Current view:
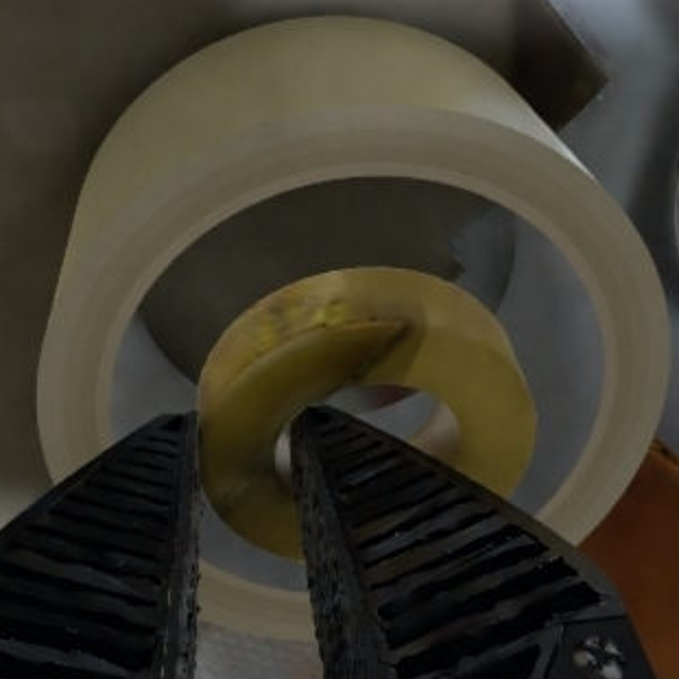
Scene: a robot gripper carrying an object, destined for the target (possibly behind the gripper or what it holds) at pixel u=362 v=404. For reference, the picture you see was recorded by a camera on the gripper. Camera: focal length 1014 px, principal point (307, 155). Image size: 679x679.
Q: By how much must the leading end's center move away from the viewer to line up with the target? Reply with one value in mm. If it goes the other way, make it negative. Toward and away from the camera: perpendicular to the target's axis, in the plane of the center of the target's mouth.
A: 5
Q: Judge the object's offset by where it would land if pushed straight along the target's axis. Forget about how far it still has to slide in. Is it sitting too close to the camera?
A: Yes
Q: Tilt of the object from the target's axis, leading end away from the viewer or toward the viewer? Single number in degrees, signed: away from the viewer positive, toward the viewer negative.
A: -8
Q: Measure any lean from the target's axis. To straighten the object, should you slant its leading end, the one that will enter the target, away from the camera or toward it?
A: away
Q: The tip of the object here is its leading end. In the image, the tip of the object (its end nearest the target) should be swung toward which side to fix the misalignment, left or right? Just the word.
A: left
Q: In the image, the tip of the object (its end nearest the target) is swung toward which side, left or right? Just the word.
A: right
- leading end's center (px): (356, 393)
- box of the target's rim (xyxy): [109, 175, 604, 594]
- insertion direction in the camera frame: [-0.10, -0.38, 0.92]
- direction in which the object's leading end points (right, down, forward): [-0.10, -0.51, 0.85]
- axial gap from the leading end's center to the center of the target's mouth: 4 mm
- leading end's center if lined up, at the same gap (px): (366, 419)
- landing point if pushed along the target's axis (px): (353, 378)
